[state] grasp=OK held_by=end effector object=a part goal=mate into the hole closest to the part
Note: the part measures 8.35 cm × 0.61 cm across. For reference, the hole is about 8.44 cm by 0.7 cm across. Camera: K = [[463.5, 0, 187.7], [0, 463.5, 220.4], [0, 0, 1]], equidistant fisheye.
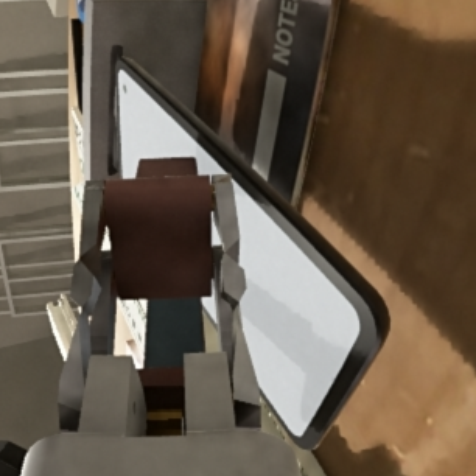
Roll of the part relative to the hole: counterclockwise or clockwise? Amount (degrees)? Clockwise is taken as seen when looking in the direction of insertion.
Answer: counterclockwise, 5°

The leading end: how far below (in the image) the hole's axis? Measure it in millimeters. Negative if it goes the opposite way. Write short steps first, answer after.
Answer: Leading end at (121, 123), hole at (114, 113)
Gap along the axis ≈ 20.7 mm
Pushed straight in, it lands at (110, 109)
Its miss has a component of 5.0 px up in the image
Scale that way ≈ 1.54 px/mm
Offset = 5.0 / 1.54 = 3.2 mm
Answer: -3.2

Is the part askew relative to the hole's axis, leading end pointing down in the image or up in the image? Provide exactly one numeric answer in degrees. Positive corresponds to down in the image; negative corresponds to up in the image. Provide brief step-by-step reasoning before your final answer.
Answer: Leading end at (121, 123)
50 mm back along its center line: (158, 169)
If it were straight, that would be at (156, 166)
The difference has a component of 4.0 px down in the image
At about 1.83 px/mm, that's 4.0 / 1.83 = 2.2 mm
Its back end leans asin(2.2 / 50) = 3° that way, so its leading end points up in the image
Answer: -3

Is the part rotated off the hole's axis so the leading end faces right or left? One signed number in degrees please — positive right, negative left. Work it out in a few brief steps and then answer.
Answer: Leading end at (121, 123)
50 mm back along its center line: (158, 169)
If it were straight, that would be at (156, 166)
The difference has a component of 2.0 px right
At about 2.05 px/mm, that's 2.0 / 2.05 = 1.0 mm
Its back end leans asin(1.0 / 50) = 1° that way, so its leading end points left
Answer: -1
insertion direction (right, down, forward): [-0.44, -0.56, 0.71]
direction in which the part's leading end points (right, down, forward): [-0.45, -0.59, 0.67]
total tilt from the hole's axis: 3°
